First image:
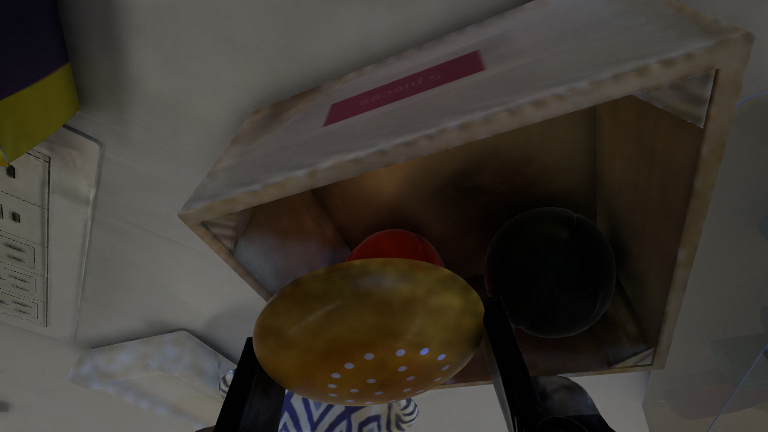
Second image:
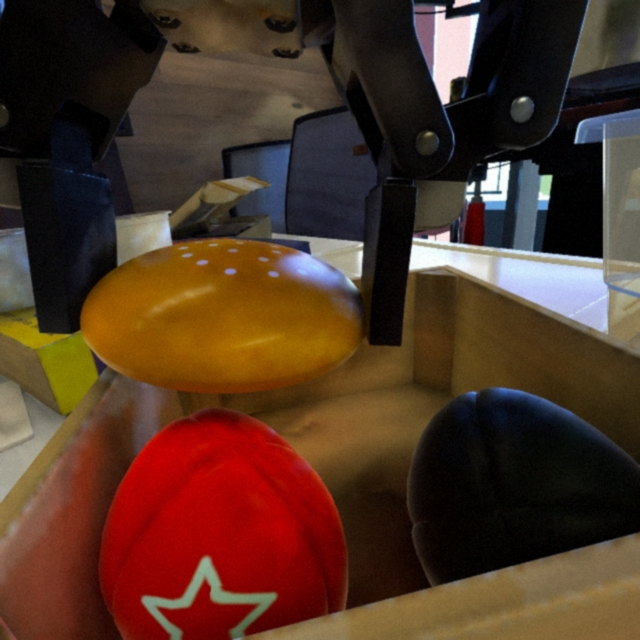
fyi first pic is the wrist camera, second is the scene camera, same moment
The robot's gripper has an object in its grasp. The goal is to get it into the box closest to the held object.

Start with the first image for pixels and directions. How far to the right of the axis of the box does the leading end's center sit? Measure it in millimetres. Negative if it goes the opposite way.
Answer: -30.1
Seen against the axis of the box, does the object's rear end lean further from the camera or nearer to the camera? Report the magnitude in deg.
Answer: 2 degrees further
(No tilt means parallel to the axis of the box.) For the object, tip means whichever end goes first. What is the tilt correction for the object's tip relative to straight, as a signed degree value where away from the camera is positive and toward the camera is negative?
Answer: +2°
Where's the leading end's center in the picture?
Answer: (371, 325)
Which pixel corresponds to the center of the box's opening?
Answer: (462, 304)
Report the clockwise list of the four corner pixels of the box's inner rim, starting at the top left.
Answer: (197, 221), (716, 65), (654, 365), (369, 392)
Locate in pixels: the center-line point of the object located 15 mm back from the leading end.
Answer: (375, 371)
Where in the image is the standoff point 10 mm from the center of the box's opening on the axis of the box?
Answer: (465, 331)
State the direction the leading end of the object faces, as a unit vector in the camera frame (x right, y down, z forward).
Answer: [-0.11, -0.68, 0.72]
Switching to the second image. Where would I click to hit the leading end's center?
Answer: (237, 319)
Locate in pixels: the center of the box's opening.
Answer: (346, 348)
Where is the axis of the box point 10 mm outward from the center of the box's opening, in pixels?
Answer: (344, 314)
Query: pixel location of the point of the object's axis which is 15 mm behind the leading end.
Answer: (236, 267)
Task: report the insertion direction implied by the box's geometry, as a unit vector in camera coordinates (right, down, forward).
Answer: [0.08, 0.92, 0.37]
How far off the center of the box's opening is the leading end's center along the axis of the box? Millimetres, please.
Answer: 9.0 mm
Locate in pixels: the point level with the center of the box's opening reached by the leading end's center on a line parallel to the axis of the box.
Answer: (242, 348)
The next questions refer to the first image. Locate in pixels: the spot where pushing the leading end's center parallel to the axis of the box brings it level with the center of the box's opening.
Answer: (373, 301)
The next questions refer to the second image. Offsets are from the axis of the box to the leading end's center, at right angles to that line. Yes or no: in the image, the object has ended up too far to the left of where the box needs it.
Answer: Yes
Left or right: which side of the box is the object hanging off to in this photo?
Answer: left
